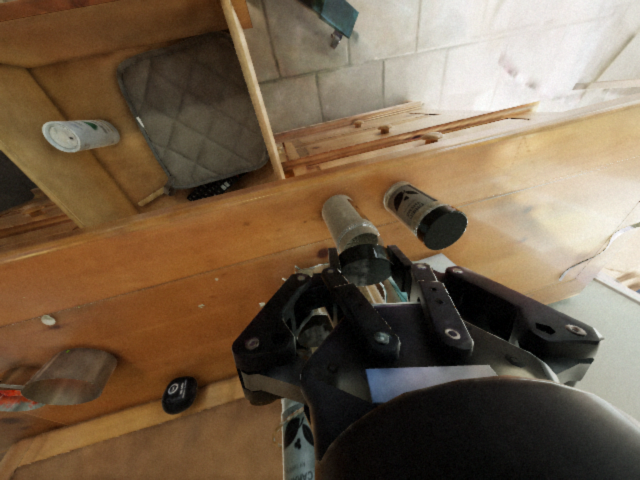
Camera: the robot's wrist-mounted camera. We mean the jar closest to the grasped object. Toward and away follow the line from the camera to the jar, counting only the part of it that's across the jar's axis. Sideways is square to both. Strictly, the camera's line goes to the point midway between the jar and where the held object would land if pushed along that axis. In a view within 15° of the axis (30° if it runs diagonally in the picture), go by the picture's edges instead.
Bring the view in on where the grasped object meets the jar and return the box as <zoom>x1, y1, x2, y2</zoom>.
<zoom>290, 180, 420, 310</zoom>
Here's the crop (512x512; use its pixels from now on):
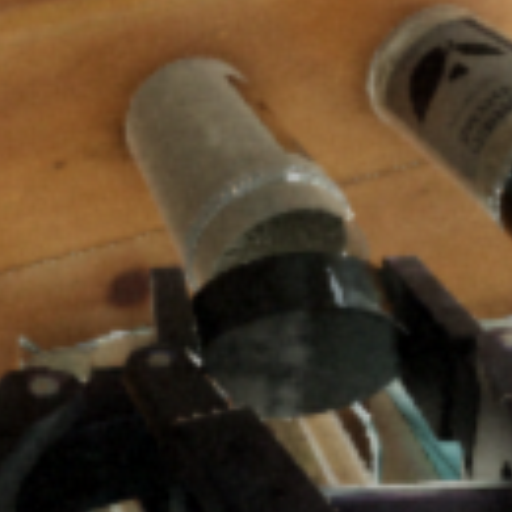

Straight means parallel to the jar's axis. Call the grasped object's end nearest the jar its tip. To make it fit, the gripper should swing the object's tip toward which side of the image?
Left

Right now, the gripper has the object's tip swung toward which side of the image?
Right

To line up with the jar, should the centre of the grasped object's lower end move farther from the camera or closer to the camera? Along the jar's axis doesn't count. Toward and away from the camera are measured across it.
Farther

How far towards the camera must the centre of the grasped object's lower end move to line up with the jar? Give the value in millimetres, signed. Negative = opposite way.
-10.6

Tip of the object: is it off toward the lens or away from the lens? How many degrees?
Toward the lens, 10°

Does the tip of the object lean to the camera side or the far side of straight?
It leans to the camera side, by 10°.
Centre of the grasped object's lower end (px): (288, 315)
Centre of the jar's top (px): (288, 277)
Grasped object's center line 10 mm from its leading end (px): (296, 358)
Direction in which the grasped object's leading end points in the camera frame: [-0.02, -0.78, 0.63]
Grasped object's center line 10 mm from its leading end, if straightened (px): (307, 348)
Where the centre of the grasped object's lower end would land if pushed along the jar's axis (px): (254, 258)
